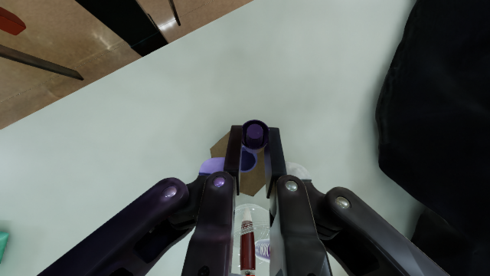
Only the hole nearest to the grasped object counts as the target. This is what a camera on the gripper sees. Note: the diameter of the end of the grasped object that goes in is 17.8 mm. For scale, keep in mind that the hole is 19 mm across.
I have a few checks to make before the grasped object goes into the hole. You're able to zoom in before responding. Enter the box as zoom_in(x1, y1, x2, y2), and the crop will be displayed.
zoom_in(210, 90, 310, 190)
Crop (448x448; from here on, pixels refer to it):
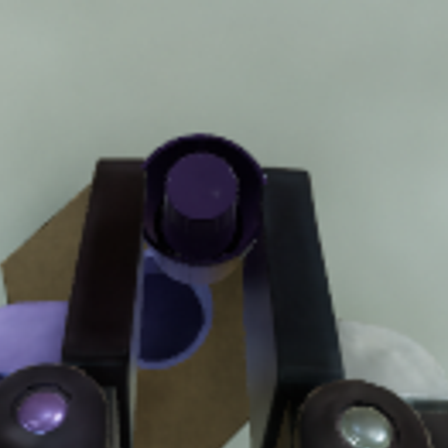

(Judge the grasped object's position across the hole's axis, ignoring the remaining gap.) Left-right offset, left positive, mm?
-8.0 mm

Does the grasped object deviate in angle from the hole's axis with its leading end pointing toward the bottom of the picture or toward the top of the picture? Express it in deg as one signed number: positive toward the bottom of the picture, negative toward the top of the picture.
1

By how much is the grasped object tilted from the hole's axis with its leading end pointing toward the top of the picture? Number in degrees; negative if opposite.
-1

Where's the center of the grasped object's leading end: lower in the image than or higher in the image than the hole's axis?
Higher

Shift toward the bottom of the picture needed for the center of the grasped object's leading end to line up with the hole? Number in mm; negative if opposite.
9.3

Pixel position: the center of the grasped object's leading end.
(197, 238)

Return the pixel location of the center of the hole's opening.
(153, 308)

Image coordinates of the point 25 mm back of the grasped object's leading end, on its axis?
(200, 193)

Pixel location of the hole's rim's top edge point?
(153, 256)

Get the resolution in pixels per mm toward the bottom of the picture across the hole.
5.5

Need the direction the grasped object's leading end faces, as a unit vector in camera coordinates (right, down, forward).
[0.04, 0.27, 0.96]

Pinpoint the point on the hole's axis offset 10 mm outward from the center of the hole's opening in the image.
(150, 300)

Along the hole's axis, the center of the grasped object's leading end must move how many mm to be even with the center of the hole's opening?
Hard to tell when looking along the axis: probably 10 to 24 mm. A look from the side would settle it.

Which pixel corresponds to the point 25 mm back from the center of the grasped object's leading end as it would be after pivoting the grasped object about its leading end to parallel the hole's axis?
(199, 195)

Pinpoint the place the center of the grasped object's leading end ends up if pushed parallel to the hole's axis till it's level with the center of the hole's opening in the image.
(196, 257)
